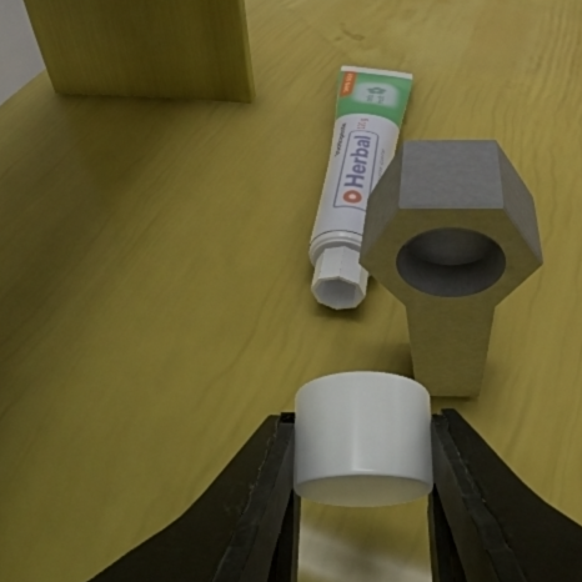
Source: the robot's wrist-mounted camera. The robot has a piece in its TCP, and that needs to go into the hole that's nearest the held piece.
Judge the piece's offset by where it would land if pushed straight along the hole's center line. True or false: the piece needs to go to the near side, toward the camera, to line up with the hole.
False
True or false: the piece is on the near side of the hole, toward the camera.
True
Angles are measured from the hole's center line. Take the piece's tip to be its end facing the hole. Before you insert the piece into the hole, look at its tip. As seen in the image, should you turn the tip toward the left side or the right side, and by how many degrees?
The right side, 6 degrees
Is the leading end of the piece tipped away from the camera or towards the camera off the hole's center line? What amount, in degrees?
0°
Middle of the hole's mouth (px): (451, 265)
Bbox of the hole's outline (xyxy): [396, 227, 506, 297]
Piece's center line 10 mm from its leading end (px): (362, 449)
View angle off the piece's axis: 66°
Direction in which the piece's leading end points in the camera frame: [0.00, -0.76, 0.65]
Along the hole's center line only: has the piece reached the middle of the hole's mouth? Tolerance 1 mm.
No
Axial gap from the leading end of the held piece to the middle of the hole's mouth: 39.9 mm
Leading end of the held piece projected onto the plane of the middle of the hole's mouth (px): (380, 241)
